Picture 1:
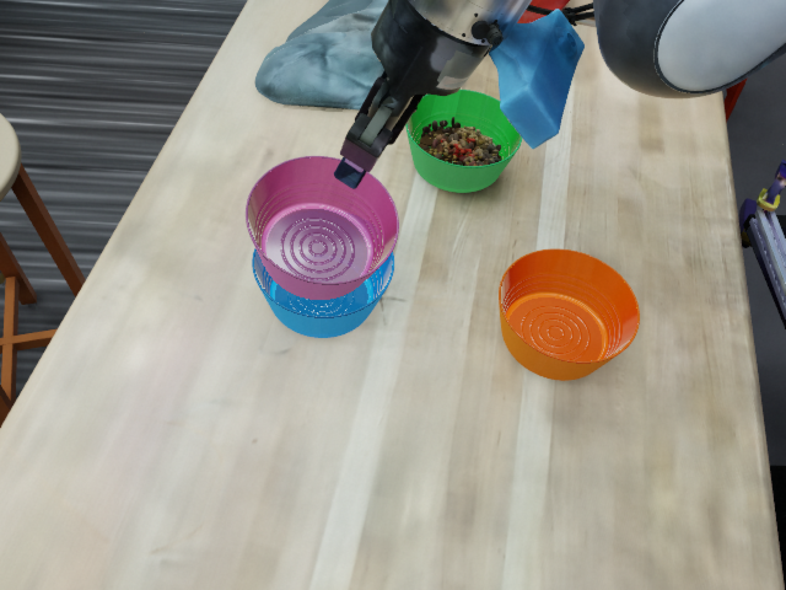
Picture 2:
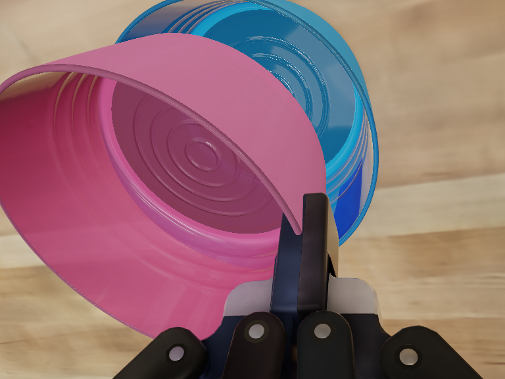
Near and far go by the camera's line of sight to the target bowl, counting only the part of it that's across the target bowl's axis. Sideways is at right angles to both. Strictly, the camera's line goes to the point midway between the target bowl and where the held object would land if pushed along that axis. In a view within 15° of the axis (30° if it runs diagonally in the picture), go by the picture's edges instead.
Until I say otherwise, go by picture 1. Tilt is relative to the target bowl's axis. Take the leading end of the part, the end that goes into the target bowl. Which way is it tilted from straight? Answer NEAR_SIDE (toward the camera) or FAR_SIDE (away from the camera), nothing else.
FAR_SIDE
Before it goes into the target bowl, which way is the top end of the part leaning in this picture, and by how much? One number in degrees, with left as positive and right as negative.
-6°
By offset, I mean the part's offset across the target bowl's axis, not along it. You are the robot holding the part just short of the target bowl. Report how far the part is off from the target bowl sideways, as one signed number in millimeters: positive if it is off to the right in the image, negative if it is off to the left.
-5.6 mm
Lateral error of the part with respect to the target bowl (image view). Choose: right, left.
Left
